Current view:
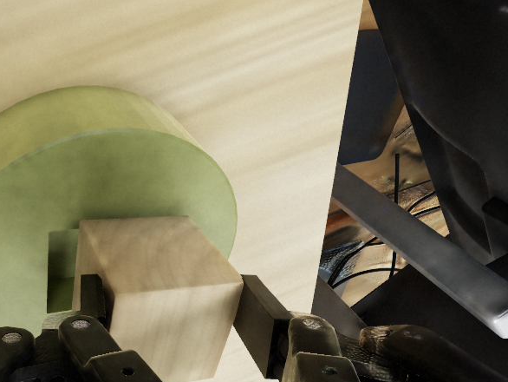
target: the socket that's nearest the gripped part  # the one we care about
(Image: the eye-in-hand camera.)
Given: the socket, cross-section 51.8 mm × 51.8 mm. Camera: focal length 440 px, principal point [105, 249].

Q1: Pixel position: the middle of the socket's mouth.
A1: [101, 269]
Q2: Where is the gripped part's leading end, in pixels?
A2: [128, 264]
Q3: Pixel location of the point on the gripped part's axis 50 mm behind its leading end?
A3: [170, 340]
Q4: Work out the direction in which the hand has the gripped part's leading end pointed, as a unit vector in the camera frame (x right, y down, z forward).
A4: [-0.28, -0.54, 0.79]
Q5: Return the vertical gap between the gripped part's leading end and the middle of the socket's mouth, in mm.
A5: 5.9 mm
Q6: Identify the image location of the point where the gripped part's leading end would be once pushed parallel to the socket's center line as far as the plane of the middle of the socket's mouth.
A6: [124, 256]
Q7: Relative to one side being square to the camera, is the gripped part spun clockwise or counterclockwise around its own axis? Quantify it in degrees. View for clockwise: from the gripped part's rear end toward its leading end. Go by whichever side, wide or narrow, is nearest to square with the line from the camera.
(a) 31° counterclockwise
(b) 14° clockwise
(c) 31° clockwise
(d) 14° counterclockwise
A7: c
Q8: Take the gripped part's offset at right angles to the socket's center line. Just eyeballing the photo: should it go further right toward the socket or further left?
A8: It should go further left.
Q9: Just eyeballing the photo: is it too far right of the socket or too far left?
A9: It's too far right.
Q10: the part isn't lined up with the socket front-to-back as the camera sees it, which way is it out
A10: forward, toward the camera
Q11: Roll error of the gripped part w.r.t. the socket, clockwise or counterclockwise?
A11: Clockwise
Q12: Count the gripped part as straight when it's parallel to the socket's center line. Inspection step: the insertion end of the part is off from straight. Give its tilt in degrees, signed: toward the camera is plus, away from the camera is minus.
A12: -6°
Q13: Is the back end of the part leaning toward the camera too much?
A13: Yes
